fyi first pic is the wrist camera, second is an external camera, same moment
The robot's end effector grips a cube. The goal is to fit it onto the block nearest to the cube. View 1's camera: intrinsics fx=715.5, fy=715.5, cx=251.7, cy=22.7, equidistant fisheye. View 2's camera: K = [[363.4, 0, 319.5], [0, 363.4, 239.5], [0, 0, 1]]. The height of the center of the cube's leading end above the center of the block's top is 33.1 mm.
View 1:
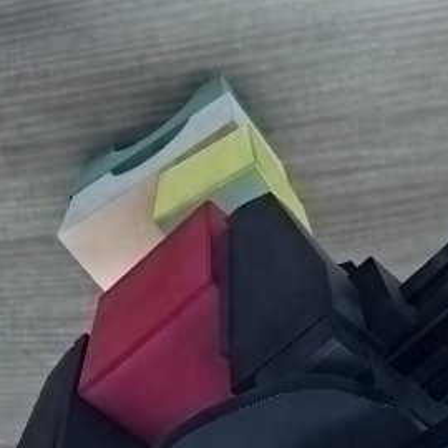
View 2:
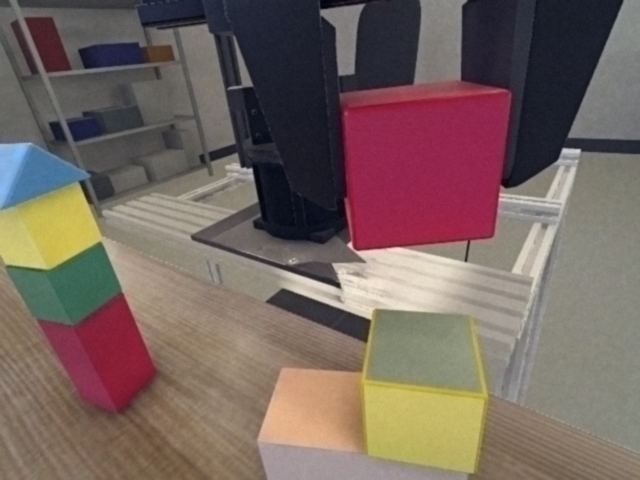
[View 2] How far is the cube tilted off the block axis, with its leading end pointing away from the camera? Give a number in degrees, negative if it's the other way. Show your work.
If it were straight, the cube would be seen about 65° from end-on
It's seen about 65° from end-on
Its back end leans 65 - 65 = 0°
Answer: 0
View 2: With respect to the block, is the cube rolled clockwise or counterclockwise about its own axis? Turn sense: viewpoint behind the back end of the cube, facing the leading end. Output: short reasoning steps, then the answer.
Across its leading end, its midline runs from [348, 225] to [470, 213]
Matched to the block, that would run from [349, 219] to [474, 219]
So it's rolled about 14° counterclockwise
Answer: counterclockwise
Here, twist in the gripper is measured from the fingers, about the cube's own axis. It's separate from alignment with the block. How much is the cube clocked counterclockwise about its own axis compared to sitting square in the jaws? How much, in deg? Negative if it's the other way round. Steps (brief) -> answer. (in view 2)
Across its leading end, its midline runs from [348, 225] to [470, 213]
Square in the fingers, that would run from [348, 225] to [470, 213]
So it's rolled about 0°
Answer: 0
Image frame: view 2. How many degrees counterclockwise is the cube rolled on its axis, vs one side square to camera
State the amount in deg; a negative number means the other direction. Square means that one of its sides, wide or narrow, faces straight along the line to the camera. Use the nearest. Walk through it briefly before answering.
Across its leading end, its midline runs from [348, 225] to [470, 213]
Square to the camera, that would run from [348, 220] to [474, 219]
So it's rolled about 13° counterclockwise
Answer: +13
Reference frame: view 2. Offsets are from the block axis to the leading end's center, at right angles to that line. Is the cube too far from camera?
Yes
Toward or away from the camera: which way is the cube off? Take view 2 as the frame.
Away from the camera
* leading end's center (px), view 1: [206, 294]
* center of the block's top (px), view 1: [236, 240]
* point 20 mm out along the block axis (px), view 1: [241, 283]
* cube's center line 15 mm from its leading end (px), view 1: [207, 339]
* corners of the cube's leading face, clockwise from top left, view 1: [96, 297], [208, 195], [316, 287], [204, 379]
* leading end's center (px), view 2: [409, 219]
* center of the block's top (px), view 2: [421, 344]
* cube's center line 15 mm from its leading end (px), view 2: [409, 160]
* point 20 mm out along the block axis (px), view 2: [423, 282]
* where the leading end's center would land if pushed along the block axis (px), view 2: [408, 322]
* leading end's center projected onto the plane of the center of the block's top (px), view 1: [204, 221]
